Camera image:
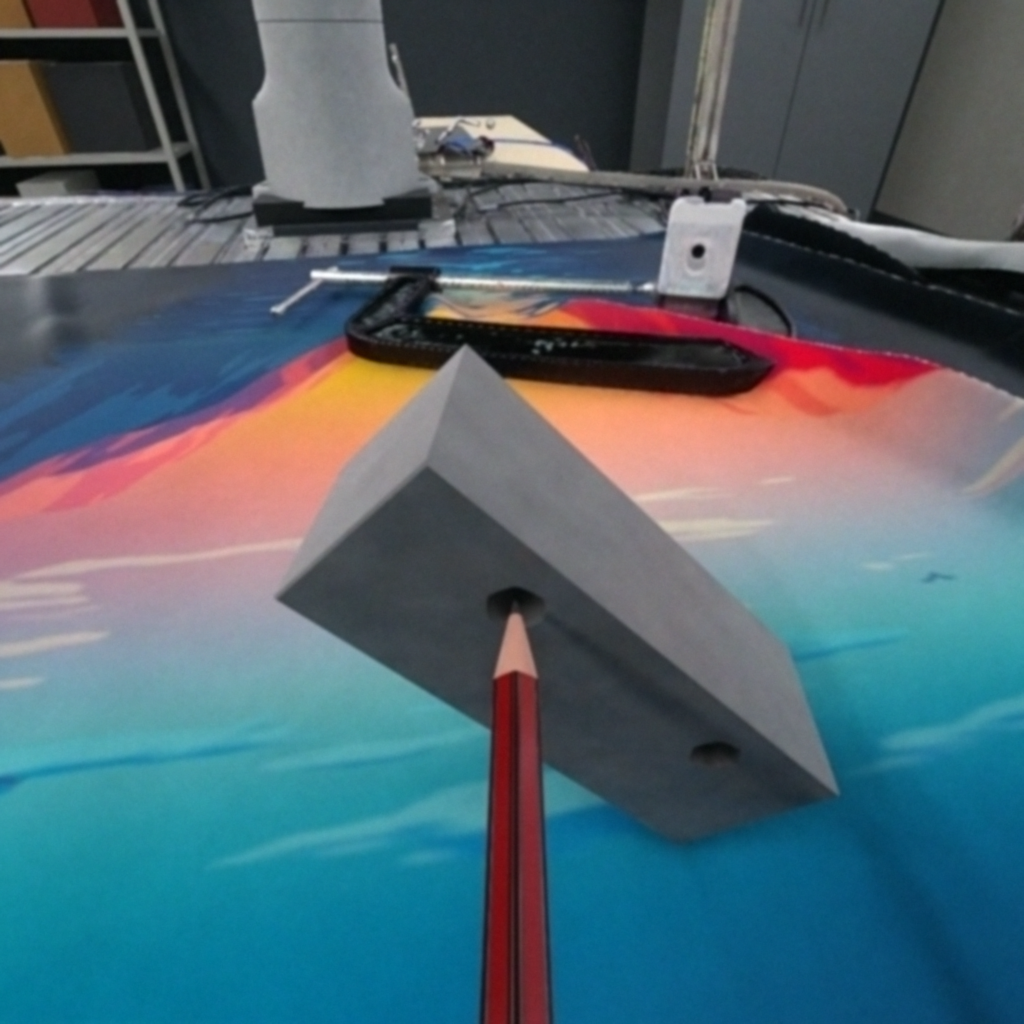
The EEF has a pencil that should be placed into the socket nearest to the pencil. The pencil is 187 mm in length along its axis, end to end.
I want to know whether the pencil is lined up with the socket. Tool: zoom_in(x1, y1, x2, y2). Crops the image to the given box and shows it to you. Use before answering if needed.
zoom_in(360, 520, 670, 830)
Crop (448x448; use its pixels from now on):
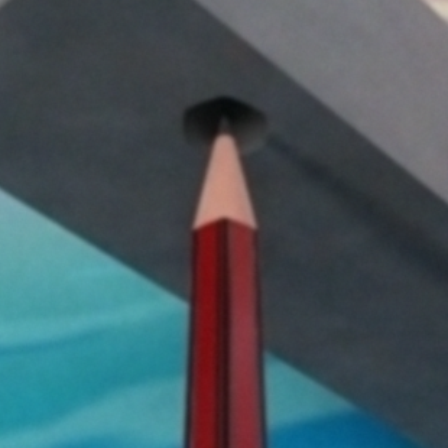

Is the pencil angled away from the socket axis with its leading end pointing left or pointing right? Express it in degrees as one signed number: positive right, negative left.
-4

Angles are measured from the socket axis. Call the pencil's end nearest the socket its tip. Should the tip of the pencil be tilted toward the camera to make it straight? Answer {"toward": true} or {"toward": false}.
{"toward": true}

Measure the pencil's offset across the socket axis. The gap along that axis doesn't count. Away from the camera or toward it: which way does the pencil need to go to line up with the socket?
away

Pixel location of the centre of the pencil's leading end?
(224, 117)

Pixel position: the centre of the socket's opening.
(224, 128)

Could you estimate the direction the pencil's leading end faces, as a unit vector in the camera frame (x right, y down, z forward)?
[0.00, -0.53, 0.85]

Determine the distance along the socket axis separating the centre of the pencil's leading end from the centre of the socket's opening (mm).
2.1 mm

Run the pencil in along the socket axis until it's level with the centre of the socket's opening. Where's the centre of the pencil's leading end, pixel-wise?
(226, 105)

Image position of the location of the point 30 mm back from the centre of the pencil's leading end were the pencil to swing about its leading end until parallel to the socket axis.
(200, 359)

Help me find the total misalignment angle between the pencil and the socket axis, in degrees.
8°
